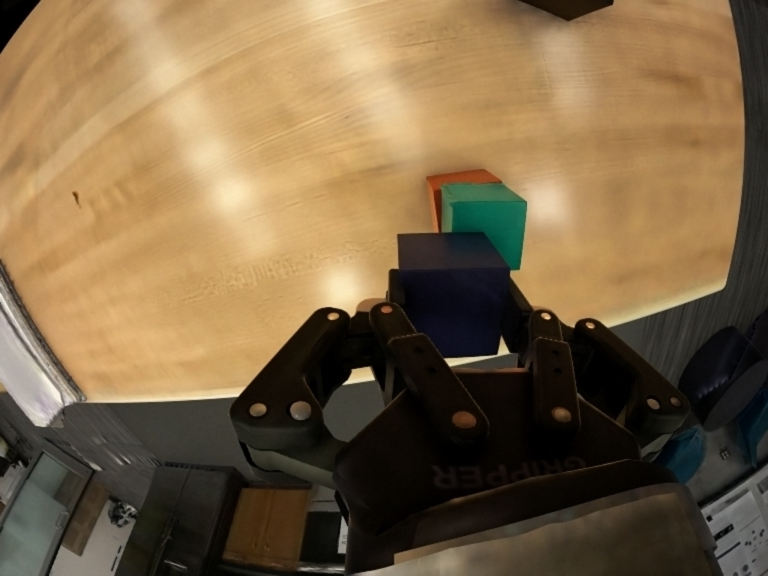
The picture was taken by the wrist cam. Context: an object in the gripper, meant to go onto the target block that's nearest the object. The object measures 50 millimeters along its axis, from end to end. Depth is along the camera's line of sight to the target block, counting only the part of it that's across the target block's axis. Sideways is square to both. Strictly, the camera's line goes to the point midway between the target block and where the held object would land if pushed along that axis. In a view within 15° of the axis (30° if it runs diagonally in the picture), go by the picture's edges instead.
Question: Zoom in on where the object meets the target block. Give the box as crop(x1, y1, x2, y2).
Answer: crop(220, 110, 530, 420)
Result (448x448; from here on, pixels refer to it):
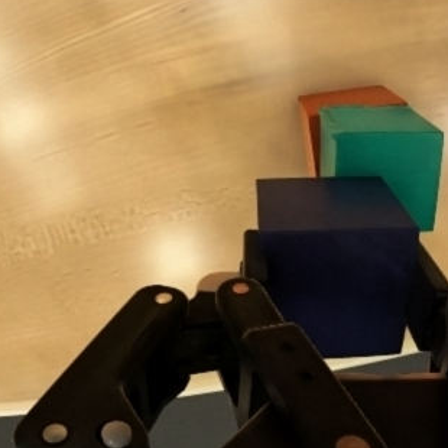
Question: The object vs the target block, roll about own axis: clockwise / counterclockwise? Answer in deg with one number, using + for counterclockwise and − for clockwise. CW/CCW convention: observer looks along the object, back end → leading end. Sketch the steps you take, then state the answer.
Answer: Across its leading end, its midline runs from (258, 235) to (377, 232)
Matched to the target block, that would run from (258, 236) to (377, 231)
So it's rolled about 1° clockwise
=> -1
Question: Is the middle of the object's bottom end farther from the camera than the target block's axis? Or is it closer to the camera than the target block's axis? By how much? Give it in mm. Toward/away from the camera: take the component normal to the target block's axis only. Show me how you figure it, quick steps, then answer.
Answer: Leading end at (318, 233), target block at (386, 184)
Gap along the axis ≈ 1.9 mm
Pushed straight on, it lands at (318, 231)
Its miss has a component of 13.8 px farther from the camera
Scale that way ≈ 2.21 px/mm
Offset = 13.8 / 2.21 = 6.2 mm
=> farther, 6.2 mm
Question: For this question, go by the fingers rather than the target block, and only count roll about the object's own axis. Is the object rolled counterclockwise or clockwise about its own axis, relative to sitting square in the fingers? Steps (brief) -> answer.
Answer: Across its leading end, its midline runs from (258, 235) to (377, 232)
Square in the fingers, that would run from (258, 230) to (376, 237)
So it's rolled about 6° counterclockwise
=> counterclockwise
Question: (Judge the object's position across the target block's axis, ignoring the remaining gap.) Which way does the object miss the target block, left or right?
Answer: left
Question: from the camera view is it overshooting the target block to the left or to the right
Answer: to the left
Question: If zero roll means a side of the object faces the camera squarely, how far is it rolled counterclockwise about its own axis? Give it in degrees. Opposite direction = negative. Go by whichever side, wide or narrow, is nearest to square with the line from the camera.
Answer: -16
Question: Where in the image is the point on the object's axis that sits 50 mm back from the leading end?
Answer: (337, 300)
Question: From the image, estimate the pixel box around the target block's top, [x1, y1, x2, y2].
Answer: [329, 131, 445, 236]
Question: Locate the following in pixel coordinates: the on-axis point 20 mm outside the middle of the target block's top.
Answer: (400, 204)
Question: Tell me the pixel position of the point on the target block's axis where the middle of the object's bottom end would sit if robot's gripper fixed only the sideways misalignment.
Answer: (388, 186)
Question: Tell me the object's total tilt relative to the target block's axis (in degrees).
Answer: 1 degree
